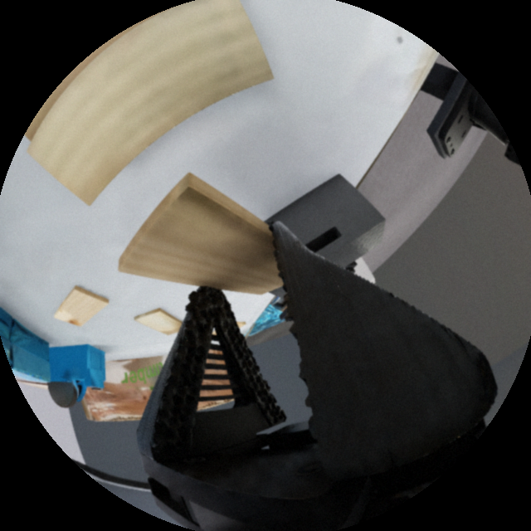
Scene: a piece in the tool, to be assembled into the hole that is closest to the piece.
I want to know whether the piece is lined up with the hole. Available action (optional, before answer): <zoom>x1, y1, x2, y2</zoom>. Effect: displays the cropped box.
<zoom>100, 120, 390, 410</zoom>
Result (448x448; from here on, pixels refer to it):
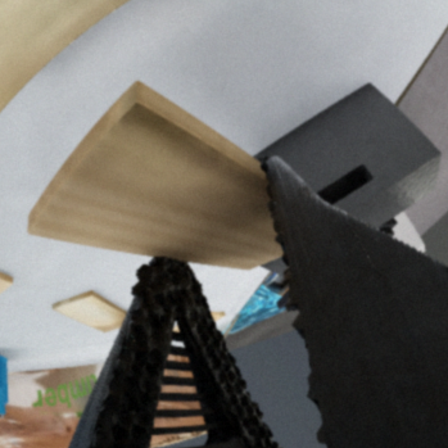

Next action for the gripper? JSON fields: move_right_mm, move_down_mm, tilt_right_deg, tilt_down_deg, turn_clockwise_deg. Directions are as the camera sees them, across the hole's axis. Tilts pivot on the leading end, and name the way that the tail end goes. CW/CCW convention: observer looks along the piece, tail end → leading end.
{"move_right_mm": 15.5, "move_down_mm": -24.2, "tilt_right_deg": 5, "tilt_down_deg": -7, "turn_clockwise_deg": -10}

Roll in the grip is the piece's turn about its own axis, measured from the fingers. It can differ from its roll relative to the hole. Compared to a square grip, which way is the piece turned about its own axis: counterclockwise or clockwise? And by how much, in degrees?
Clockwise, 11°
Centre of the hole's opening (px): x=324, y=198
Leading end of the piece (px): x=289, y=246
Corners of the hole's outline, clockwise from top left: x=276, y=218, x=362, y=163, x=374, y=178, x=284, y=234
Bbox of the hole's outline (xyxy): [276, 163, 374, 234]
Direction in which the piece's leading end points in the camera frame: [0.52, 0.20, 0.83]
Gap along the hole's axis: 9.5 mm
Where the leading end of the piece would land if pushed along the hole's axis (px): x=296, y=251
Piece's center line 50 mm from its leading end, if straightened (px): x=231, y=203
